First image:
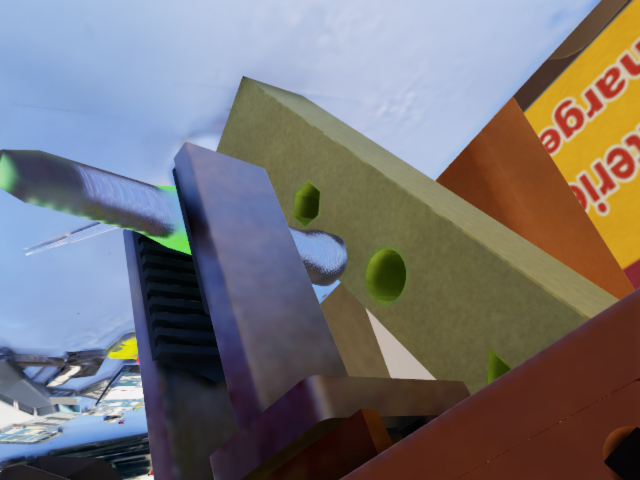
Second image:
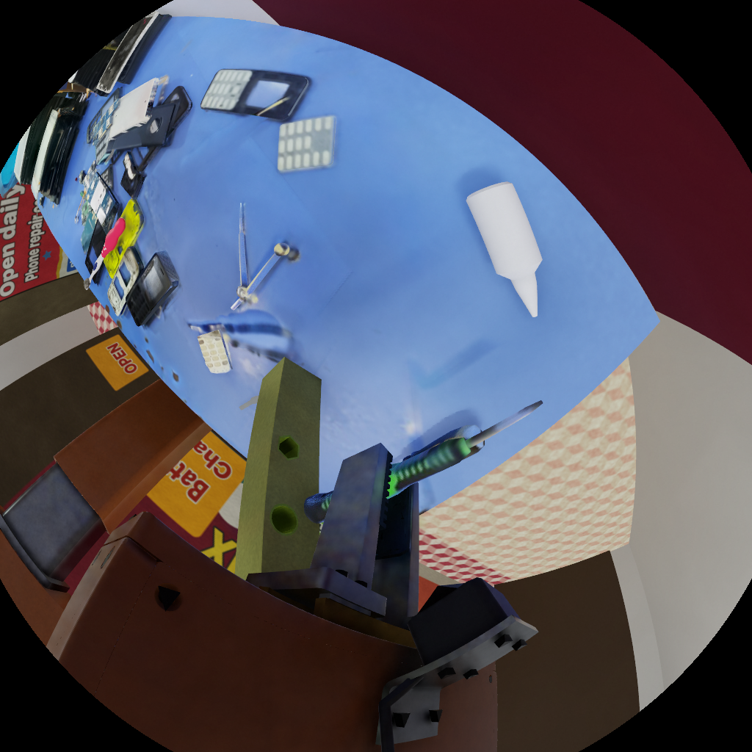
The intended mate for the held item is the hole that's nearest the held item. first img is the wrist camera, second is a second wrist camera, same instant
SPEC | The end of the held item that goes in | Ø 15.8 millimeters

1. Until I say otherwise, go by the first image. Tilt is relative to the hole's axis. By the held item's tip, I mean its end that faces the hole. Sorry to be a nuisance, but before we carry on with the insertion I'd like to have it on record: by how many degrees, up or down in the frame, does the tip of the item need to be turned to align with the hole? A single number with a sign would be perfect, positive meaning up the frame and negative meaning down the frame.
+8°
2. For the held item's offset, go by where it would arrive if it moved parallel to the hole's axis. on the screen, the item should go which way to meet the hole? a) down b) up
a
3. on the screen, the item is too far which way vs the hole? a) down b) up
b
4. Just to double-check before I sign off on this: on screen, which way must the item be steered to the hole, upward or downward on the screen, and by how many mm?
Downward, 2.9 mm
